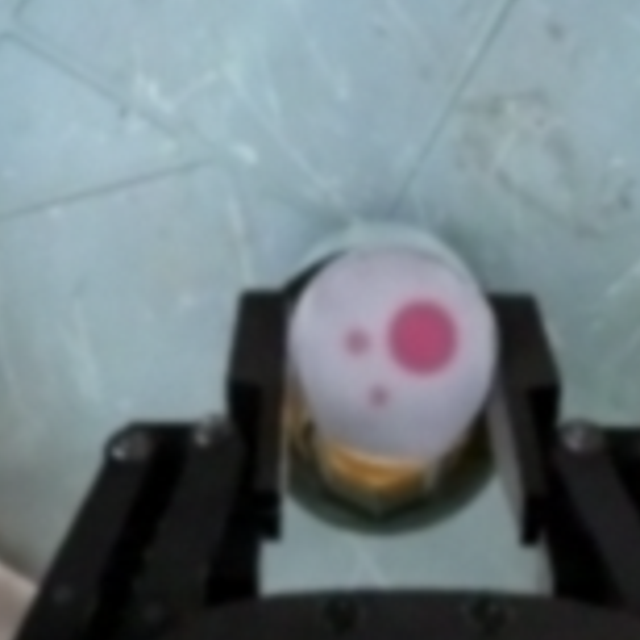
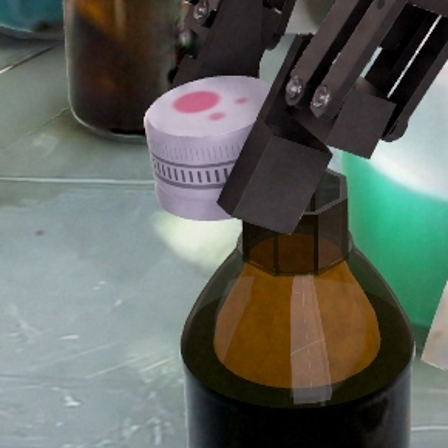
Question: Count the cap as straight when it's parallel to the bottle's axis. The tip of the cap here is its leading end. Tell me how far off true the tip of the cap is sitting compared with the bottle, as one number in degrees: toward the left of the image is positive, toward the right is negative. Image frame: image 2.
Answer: -7°
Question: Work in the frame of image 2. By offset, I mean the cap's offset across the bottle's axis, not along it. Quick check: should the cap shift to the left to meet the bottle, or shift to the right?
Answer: It should shift to the right.
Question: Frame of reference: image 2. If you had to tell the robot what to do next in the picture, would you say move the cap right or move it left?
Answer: I'd say move it right.
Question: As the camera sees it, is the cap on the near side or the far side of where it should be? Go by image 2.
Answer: the near side
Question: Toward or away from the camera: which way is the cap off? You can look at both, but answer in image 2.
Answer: Toward the camera
